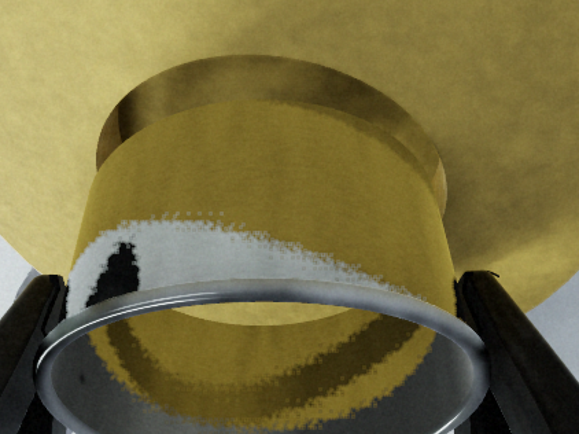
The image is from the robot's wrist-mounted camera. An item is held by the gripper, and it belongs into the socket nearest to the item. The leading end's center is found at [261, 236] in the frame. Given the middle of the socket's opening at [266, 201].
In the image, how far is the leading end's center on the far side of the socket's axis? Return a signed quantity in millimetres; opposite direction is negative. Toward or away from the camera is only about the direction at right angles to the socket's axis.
4.0
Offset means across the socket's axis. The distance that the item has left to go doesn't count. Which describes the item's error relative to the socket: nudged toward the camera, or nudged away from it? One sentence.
It's nudged away from the camera.
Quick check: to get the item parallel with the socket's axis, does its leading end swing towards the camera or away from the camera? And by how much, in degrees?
1.4° towards
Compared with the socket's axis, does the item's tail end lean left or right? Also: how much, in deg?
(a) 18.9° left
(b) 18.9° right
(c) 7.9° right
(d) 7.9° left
c
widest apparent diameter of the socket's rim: 353 px
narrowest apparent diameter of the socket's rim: 239 px
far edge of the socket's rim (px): [250, 295]
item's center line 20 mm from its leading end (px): [261, 329]
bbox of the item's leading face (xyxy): [86, 100, 436, 325]
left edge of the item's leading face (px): [87, 221]
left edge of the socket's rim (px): [96, 169]
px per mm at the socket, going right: 5.4
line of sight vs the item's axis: 51.2°
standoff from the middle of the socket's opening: 5.4 mm
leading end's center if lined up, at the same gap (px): [263, 223]
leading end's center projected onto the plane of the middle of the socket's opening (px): [265, 214]
